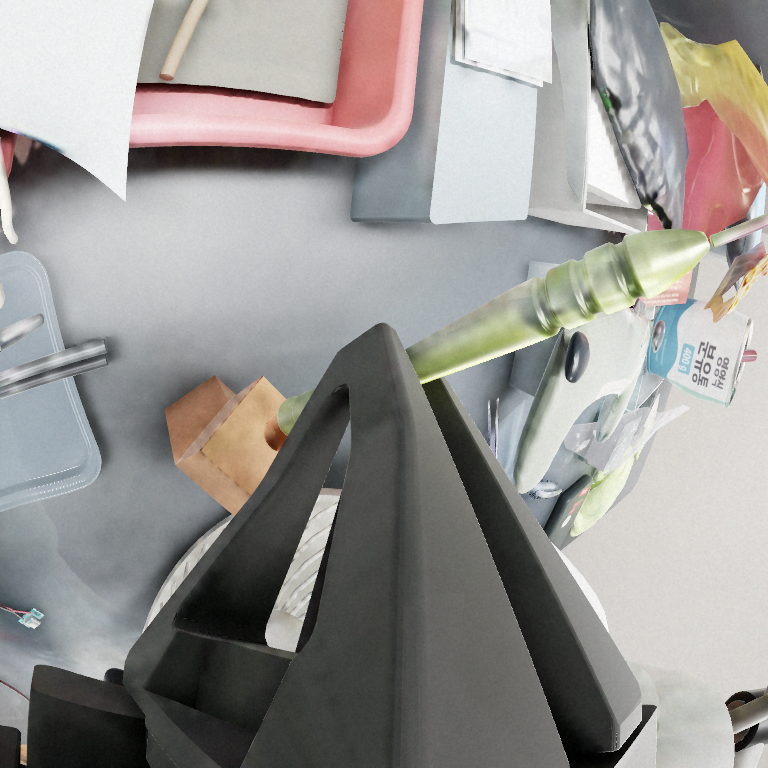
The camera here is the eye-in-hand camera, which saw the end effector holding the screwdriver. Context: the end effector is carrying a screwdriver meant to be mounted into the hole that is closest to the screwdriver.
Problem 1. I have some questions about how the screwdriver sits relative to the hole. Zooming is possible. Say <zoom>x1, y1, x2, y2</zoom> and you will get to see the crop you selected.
<zoom>210, 370, 320, 480</zoom>
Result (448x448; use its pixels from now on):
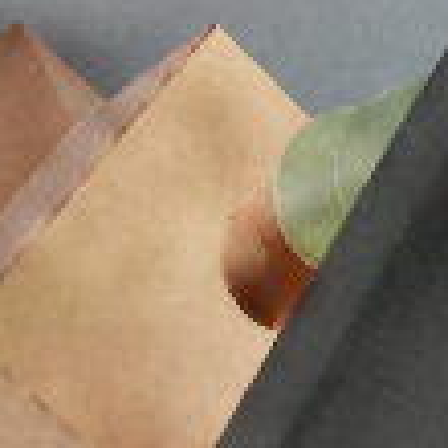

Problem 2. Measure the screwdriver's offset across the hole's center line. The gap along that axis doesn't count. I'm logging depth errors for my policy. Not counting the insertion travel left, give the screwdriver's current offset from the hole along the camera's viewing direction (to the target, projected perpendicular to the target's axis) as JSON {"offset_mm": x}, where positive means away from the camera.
{"offset_mm": -4.0}

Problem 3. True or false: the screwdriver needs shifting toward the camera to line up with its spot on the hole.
False

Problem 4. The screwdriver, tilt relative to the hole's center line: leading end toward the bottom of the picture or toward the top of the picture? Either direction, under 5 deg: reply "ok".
ok

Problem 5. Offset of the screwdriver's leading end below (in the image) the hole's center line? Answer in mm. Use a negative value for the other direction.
-2.3

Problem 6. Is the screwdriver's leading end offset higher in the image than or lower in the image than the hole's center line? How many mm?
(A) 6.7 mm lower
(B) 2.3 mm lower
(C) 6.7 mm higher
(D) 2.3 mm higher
D

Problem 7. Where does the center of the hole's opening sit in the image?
[288, 256]

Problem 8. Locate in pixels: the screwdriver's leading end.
[333, 200]

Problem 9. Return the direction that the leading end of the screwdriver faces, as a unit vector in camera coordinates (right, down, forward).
[-0.69, 0.29, 0.66]

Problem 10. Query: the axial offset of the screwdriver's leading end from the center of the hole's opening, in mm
15.0

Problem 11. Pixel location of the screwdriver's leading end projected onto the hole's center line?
[393, 212]

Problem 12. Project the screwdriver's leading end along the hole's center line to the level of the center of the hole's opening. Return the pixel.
[233, 247]
